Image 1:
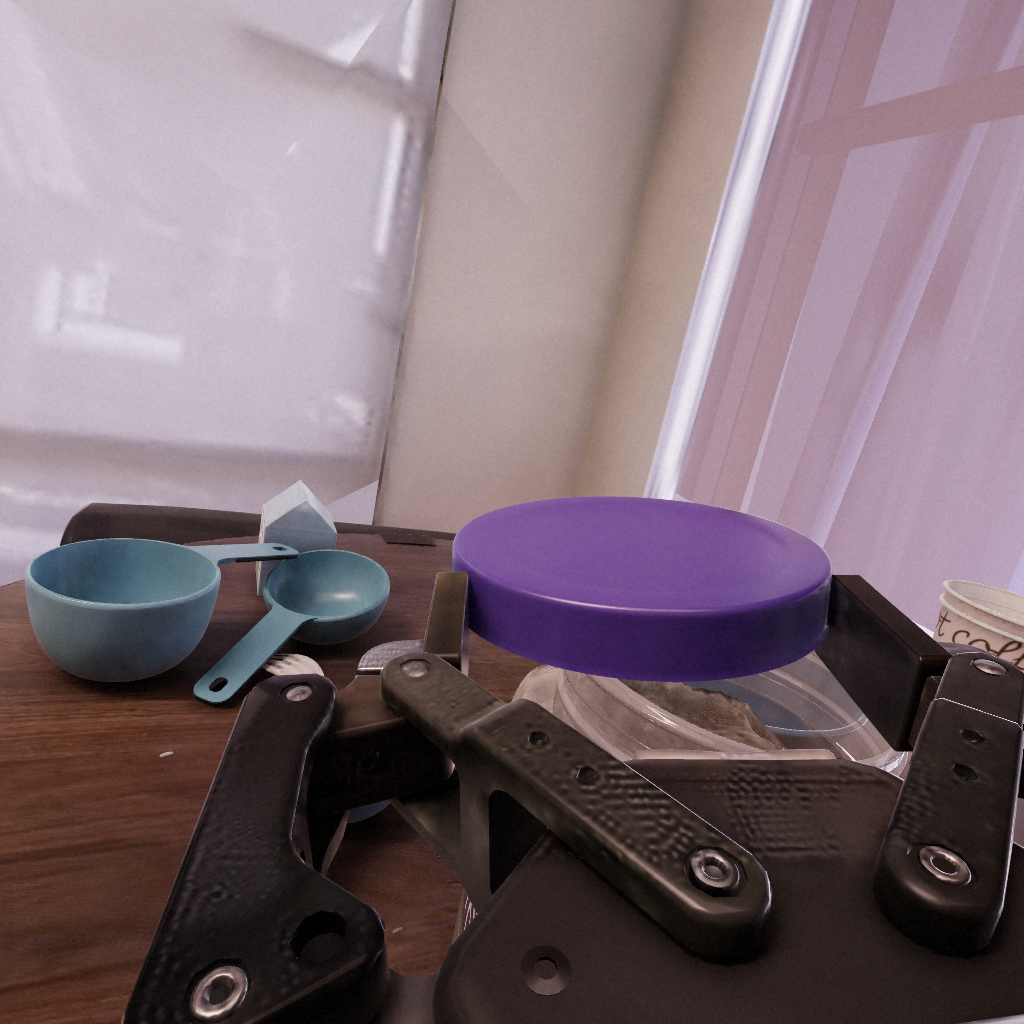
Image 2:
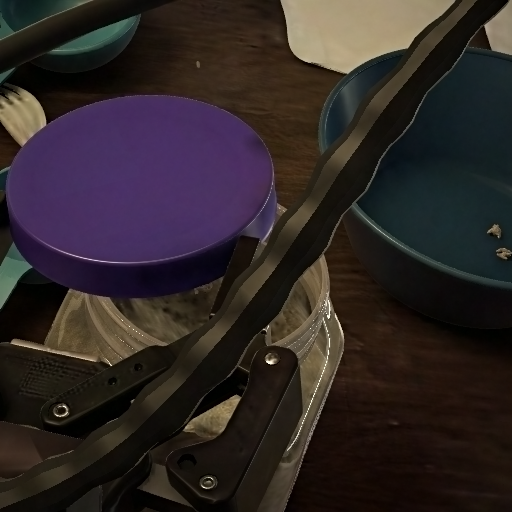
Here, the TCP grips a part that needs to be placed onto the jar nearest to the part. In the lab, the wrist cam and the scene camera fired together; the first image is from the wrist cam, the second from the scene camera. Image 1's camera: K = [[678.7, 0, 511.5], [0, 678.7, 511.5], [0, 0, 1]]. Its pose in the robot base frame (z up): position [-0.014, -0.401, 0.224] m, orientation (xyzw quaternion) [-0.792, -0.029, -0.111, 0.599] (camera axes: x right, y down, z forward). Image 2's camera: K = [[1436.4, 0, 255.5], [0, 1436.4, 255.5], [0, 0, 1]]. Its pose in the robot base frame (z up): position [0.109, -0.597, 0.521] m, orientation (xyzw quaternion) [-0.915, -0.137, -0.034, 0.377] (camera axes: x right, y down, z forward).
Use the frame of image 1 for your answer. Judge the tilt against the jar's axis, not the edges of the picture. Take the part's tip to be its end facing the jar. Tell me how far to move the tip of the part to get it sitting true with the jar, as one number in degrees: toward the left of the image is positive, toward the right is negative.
11°

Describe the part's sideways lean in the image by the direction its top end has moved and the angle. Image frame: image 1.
Left, 11°
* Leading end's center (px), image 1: (631, 591)
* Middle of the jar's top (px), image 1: (732, 659)
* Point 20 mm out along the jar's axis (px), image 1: (756, 589)
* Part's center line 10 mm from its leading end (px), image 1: (633, 555)
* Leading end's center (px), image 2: (143, 205)
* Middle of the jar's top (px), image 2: (211, 263)
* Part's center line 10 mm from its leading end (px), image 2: (141, 183)
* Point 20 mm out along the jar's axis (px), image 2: (220, 224)
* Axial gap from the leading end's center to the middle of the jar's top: 11.1 mm
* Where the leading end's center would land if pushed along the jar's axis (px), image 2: (139, 227)
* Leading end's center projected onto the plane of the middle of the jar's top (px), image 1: (620, 629)

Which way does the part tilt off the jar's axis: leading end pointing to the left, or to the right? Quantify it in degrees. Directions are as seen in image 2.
Right, 11°

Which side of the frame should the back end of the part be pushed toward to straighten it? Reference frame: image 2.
Right
